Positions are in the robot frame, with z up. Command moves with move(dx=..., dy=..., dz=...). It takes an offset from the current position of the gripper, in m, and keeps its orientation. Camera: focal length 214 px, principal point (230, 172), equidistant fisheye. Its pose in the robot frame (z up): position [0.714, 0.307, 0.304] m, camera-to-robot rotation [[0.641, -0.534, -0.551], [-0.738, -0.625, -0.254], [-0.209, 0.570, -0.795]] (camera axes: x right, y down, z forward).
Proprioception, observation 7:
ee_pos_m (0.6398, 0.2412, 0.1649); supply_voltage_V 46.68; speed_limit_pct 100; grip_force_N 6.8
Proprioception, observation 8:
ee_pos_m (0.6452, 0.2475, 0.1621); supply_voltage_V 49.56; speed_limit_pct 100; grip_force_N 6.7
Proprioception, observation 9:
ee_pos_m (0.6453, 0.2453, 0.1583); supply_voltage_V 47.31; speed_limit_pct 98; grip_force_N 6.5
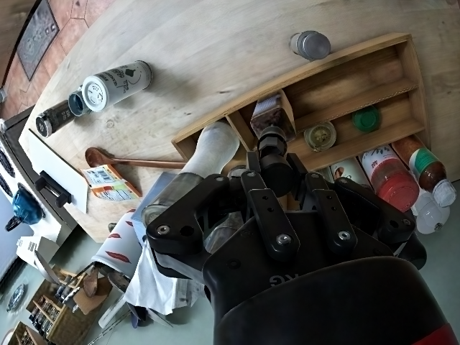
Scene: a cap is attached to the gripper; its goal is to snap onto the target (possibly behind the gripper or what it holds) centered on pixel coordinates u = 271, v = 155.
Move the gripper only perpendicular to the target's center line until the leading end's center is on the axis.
move(dx=0.0011, dy=0.0039, dz=0.0000)
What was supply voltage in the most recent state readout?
47.31 V
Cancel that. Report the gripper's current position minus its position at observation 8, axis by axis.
(0.0001, -0.0022, -0.0038)
